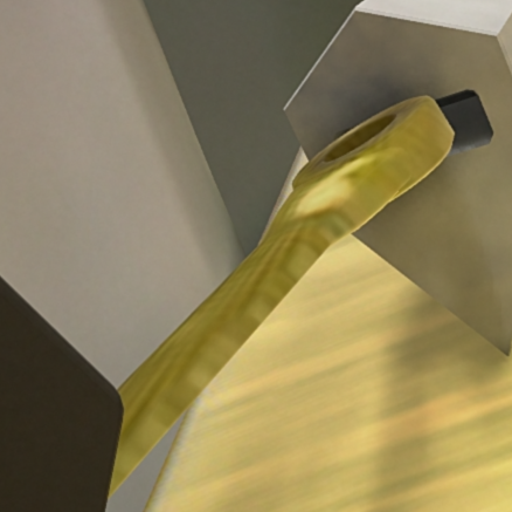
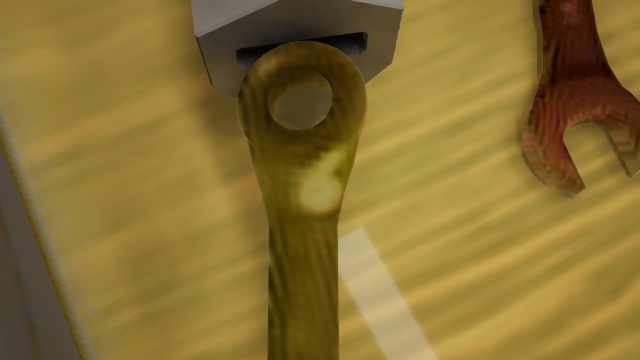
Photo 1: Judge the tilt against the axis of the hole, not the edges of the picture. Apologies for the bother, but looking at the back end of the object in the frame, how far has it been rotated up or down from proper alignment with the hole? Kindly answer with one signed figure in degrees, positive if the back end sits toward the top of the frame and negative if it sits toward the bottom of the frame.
-4.1°

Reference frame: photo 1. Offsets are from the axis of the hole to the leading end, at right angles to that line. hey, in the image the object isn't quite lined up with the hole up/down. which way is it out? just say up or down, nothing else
up

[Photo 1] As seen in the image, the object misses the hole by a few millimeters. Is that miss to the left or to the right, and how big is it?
To the left, 0.8 mm

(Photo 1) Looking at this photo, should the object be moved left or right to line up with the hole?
It should be moved right.

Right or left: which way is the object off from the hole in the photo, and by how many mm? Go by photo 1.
Left, 0.8 mm

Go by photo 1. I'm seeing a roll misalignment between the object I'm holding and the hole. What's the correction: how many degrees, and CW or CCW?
9.0° CW

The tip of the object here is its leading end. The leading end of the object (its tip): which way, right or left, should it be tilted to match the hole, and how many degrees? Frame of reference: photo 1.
Left, 7.0°

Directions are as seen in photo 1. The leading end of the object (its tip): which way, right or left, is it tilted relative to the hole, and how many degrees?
Right, 7.0°

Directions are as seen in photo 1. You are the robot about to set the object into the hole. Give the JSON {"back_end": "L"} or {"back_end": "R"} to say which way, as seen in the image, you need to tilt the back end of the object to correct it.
{"back_end": "R"}
